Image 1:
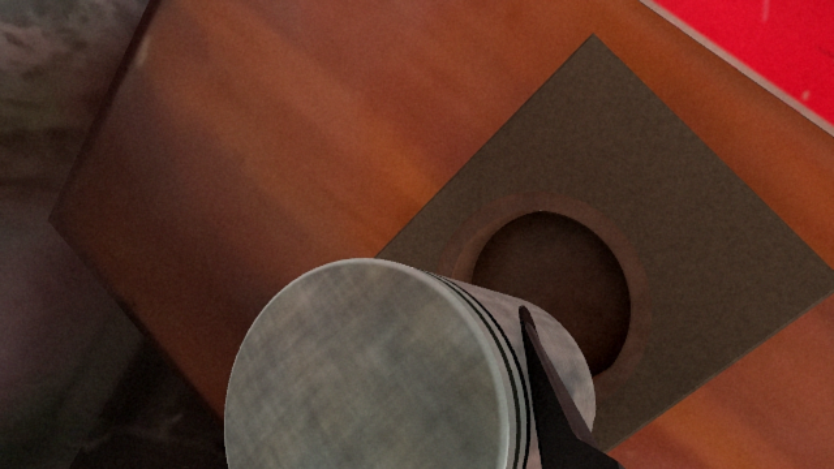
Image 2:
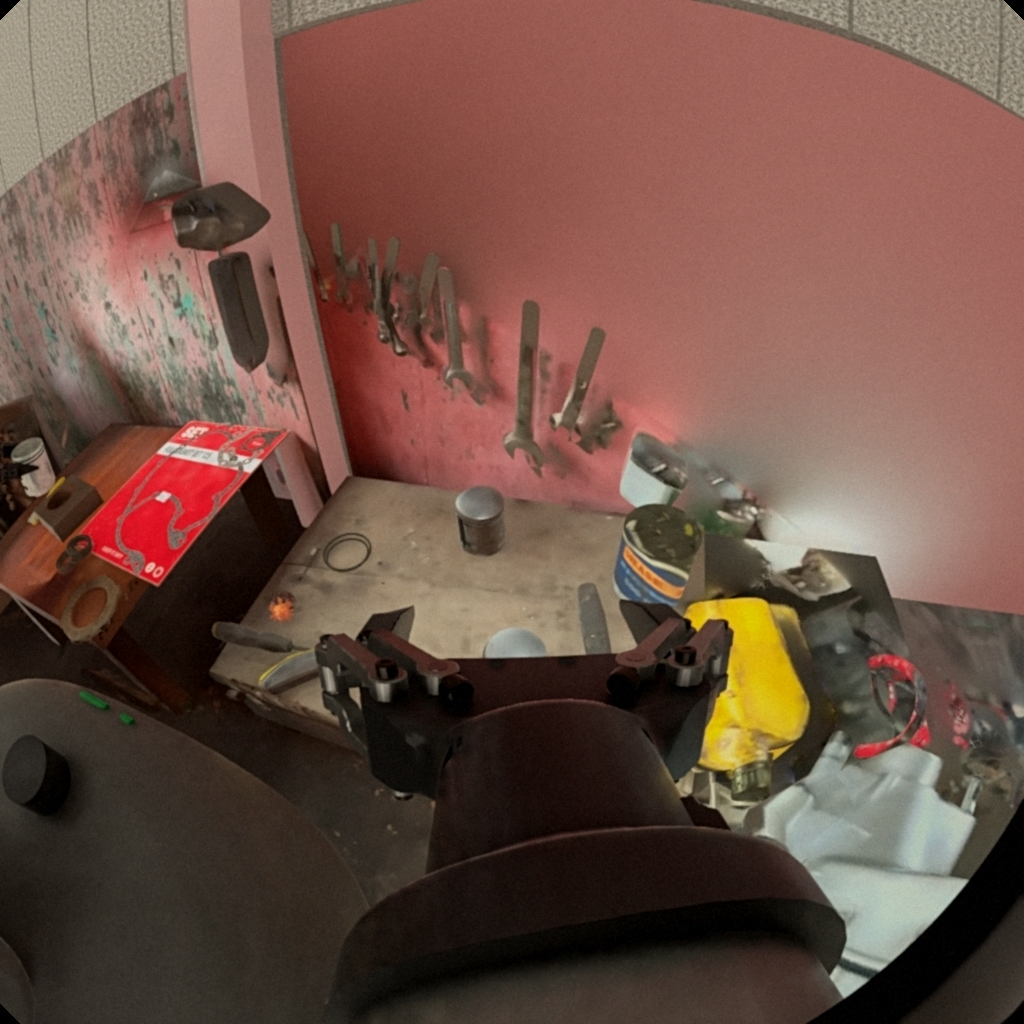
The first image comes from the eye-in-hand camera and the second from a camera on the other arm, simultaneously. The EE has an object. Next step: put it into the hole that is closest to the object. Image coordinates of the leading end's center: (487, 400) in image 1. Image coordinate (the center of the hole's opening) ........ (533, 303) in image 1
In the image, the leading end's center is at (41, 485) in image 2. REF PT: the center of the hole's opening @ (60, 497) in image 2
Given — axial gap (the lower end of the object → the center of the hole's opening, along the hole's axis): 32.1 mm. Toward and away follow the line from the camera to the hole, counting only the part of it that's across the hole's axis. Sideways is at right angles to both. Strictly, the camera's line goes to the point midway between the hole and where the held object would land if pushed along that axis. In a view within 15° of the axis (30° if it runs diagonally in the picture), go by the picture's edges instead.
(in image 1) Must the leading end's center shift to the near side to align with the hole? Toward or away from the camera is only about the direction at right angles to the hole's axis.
Yes
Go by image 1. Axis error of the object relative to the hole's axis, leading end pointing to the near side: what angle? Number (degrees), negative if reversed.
-8
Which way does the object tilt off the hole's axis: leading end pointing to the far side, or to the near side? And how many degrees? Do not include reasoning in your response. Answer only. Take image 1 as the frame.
8° to the far side
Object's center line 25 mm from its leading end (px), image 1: (450, 405)
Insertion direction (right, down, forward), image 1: [0.47, -0.03, 0.88]
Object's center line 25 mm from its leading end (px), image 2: (35, 472)
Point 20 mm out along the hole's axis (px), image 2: (53, 487)
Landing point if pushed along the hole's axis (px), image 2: (50, 501)
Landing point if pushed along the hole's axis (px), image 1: (526, 373)
